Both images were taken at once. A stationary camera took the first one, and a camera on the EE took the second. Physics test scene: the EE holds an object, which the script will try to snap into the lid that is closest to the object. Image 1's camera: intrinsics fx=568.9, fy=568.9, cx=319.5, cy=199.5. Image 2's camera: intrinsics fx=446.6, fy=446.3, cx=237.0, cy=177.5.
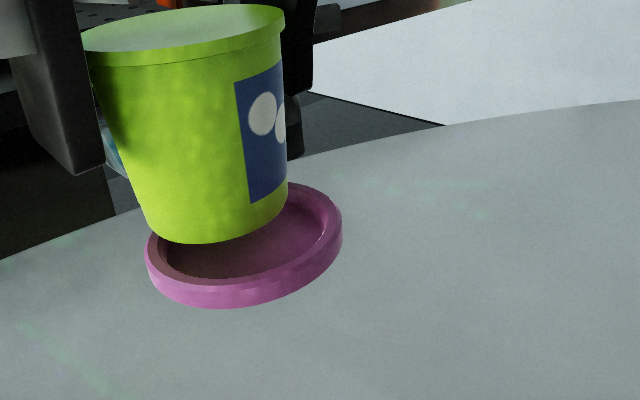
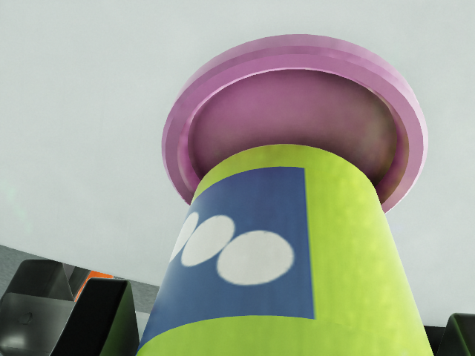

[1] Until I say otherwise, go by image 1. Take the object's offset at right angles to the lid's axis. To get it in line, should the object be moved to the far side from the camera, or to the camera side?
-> To the camera side, 9.2 mm.
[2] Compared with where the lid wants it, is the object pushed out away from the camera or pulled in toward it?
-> Pushed out
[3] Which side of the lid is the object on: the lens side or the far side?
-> the far side
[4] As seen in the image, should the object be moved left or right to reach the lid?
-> Right
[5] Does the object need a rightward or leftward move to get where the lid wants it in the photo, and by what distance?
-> Rightward, 5.1 mm
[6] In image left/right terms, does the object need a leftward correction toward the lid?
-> No
